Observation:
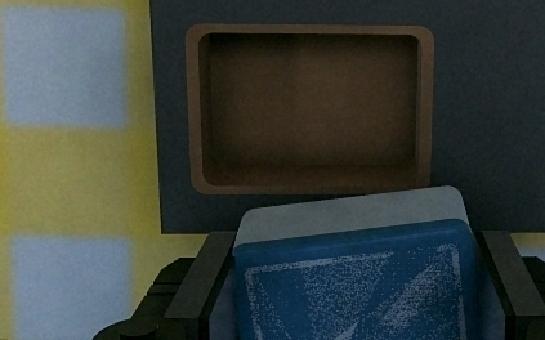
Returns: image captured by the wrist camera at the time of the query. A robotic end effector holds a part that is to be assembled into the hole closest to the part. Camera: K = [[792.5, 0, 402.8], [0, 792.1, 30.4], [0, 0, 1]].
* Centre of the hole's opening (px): (311, 111)
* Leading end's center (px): (360, 263)
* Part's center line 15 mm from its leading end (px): (359, 307)
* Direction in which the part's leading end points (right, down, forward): [-0.04, -0.25, 0.97]
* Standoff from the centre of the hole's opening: 0.0061 m
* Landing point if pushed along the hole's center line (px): (360, 248)
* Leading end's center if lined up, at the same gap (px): (308, 121)
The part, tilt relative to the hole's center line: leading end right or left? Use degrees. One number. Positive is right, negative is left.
0
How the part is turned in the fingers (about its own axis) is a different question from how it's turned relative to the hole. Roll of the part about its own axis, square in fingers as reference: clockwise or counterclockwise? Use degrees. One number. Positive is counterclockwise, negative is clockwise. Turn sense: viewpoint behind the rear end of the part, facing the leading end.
7
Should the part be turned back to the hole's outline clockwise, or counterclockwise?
clockwise
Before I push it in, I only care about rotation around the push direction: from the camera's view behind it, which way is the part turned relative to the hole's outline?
Counterclockwise
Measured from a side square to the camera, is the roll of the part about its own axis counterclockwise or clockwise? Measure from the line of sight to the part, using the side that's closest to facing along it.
Counterclockwise
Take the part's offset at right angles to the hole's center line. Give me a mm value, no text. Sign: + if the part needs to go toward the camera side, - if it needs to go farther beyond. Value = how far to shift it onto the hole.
28.6
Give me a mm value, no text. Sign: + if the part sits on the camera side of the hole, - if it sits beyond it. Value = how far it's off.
-28.6
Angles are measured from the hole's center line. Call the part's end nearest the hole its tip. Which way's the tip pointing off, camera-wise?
Toward the camera.
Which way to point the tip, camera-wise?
Away from the camera.
